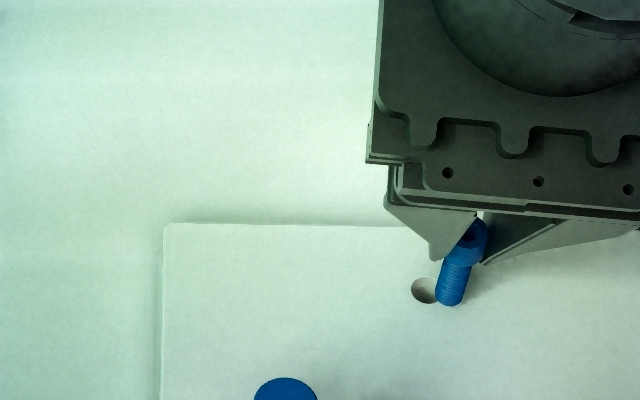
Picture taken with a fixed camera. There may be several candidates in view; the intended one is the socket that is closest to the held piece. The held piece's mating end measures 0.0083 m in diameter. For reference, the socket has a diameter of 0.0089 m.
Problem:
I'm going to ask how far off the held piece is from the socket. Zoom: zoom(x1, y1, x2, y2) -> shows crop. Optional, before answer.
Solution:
zoom(400, 210, 510, 320)
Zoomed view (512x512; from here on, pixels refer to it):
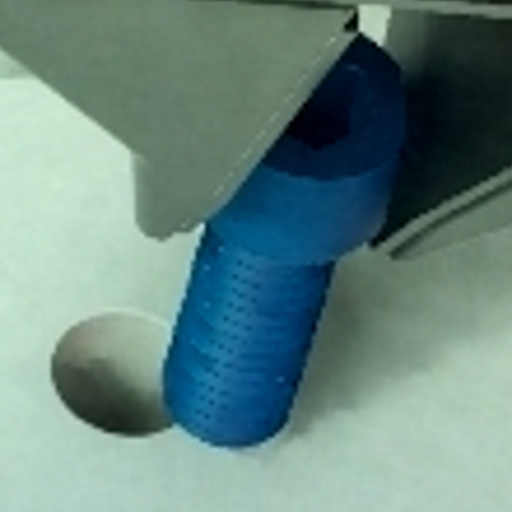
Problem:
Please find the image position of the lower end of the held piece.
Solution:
(225, 395)
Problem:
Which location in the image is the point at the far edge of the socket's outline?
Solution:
(141, 313)
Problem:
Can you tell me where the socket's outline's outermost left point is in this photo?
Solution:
(53, 354)
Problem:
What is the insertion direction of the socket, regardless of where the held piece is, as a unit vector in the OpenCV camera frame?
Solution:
[-0.08, 0.61, 0.79]
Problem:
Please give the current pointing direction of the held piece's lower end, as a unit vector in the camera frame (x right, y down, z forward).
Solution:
[-0.11, 0.66, 0.74]
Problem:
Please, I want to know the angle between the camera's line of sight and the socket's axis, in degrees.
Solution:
36 degrees
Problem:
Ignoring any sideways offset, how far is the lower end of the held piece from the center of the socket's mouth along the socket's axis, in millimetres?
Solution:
1.4 mm
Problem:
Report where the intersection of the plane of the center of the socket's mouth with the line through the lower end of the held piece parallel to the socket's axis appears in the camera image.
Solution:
(221, 408)
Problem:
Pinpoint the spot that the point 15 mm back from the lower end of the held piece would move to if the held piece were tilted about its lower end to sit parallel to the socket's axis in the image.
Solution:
(261, 251)
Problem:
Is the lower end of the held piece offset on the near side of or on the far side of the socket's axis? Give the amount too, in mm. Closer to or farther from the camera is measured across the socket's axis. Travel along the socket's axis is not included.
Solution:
Near side, 0.9 mm
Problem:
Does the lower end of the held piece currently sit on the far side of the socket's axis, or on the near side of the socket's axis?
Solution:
Near side
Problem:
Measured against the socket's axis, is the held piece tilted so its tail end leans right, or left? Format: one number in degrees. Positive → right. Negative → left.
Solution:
1
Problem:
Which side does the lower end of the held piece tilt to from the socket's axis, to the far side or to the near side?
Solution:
Near side
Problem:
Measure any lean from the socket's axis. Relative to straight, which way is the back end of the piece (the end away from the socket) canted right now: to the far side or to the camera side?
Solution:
Far side
